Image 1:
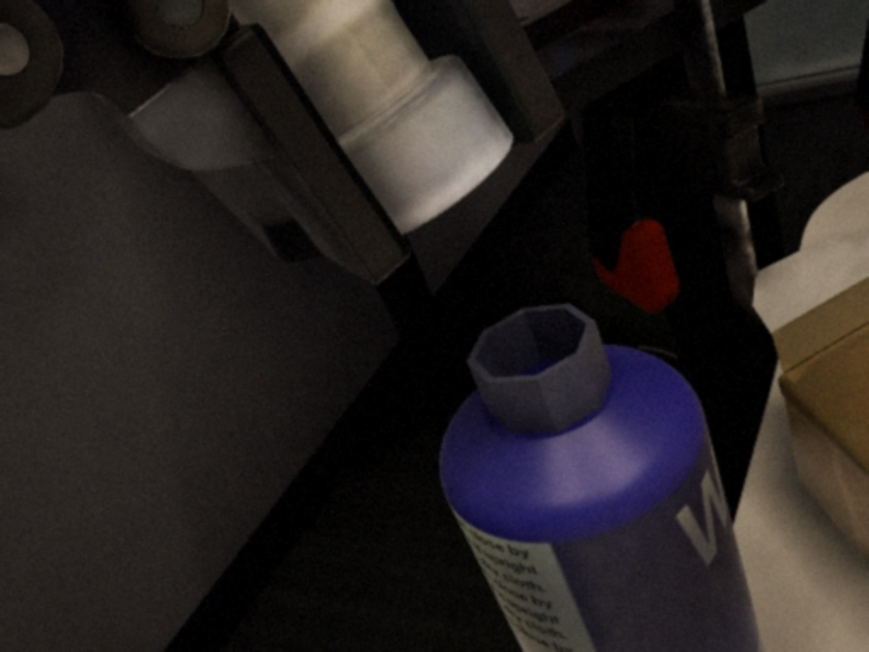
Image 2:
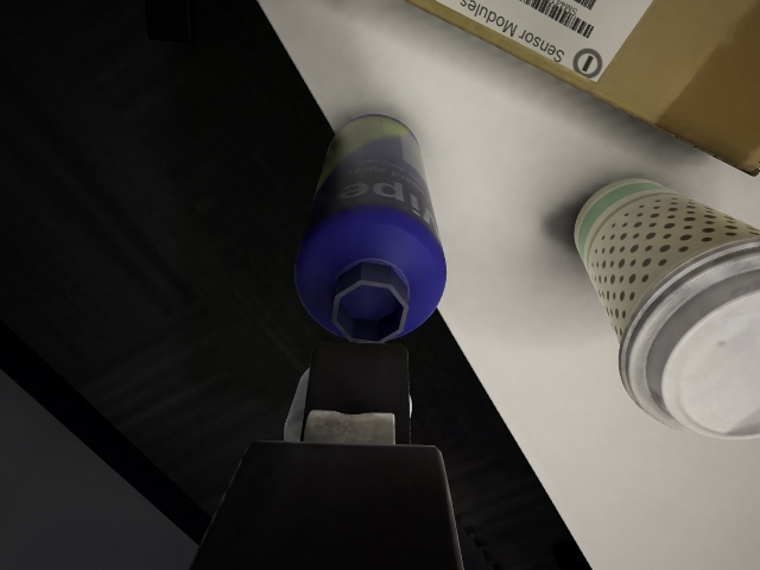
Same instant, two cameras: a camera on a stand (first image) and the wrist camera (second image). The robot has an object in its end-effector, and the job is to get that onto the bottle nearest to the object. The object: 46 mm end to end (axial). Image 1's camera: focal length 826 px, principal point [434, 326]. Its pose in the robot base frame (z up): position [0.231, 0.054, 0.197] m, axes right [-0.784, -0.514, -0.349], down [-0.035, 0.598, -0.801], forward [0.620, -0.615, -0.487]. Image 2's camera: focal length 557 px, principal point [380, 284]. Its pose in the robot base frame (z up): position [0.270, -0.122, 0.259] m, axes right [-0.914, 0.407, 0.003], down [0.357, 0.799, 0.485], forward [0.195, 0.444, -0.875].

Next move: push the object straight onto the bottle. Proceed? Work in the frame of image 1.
Not yet. Tilt the object's tail end 13° right and 5° towards the camera, pivoting on its leading end. Shift the object 5.5 mm right. Then slide it straight on.
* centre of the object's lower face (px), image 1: [435, 187]
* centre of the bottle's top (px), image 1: [530, 341]
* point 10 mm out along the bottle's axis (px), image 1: [513, 294]
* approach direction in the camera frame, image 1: [0.35, 0.80, 0.49]
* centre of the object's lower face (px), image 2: [354, 398]
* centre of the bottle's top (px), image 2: [369, 313]
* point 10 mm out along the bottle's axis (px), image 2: [369, 332]
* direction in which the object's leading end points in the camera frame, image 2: [0.18, -0.61, 0.77]
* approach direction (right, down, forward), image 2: [0.00, -0.48, 0.87]
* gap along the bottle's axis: 32.6 mm
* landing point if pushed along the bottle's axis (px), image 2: [358, 326]
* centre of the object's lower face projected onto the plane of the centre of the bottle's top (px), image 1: [499, 349]
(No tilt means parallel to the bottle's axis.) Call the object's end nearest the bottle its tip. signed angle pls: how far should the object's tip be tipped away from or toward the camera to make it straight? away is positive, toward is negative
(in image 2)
+10°
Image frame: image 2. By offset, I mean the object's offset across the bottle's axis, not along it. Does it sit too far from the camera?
Yes.
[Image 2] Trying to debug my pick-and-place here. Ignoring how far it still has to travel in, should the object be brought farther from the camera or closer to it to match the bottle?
Closer
